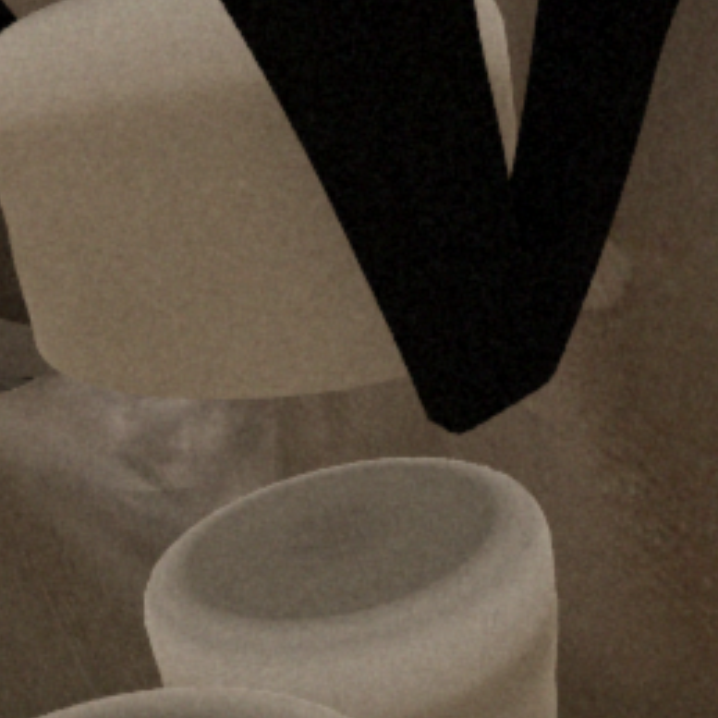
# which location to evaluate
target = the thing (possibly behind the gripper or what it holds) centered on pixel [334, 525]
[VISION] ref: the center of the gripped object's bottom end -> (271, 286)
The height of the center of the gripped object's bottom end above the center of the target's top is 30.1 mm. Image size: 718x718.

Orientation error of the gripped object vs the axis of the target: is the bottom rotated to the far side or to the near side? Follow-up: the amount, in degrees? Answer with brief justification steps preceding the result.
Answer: If it were straight, the gripped object would be seen about 88° from end-on
It's seen about 72° from end-on
Its top leans 88 - 72 = 16° to the near side, so its bottom points to the far side
So: Far side, 16°

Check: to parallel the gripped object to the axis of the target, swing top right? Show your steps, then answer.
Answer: Bottom at (271, 286)
20 mm back along its center line: (248, 109)
If it were straight, that would be at (219, 120)
The difference has a component of 30.4 px right
At about 9.22 px/mm, that's 30.4 / 9.22 = 3.3 mm
Its top leans asin(3.3 / 20) = 9° that way, so its bottom points left
So: No
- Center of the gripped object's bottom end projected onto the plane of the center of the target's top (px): (334, 528)
